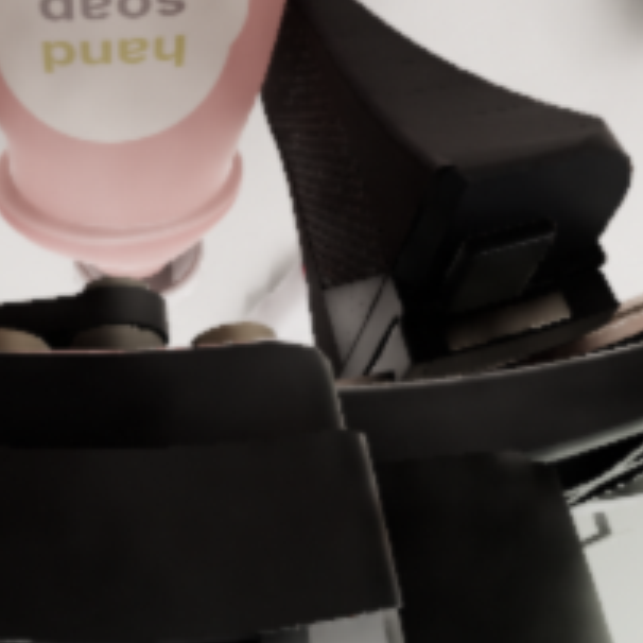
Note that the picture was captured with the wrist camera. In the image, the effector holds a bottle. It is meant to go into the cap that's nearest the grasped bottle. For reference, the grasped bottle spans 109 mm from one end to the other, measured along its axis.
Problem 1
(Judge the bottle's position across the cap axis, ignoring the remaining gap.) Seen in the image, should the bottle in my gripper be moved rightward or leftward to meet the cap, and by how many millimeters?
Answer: Rightward, 1.6 mm
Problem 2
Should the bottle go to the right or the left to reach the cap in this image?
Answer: The right
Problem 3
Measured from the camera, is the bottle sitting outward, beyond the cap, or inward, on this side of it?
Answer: Inward
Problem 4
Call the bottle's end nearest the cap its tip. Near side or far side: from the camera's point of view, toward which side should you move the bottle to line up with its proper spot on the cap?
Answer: Far side
